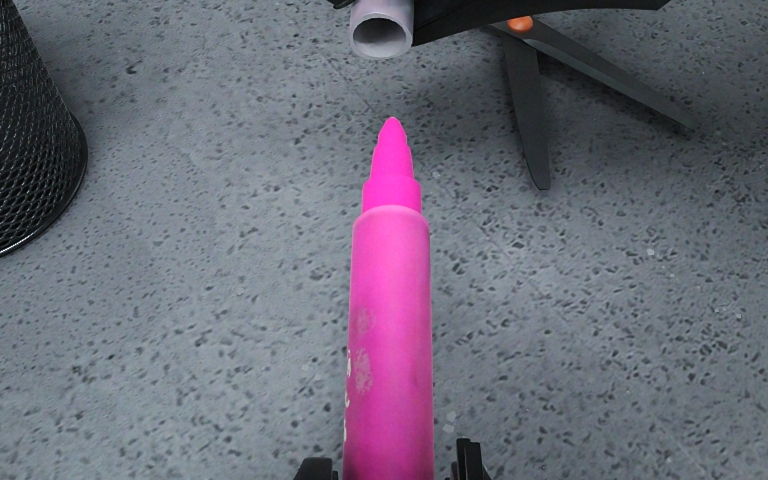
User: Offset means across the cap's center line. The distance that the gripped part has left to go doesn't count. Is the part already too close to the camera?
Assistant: Yes
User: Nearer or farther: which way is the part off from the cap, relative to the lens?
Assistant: Nearer
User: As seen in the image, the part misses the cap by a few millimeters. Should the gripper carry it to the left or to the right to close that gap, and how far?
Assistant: To the left, 3.7 mm
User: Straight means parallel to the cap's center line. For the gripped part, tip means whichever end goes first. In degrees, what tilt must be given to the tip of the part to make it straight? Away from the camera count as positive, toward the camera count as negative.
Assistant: +3°
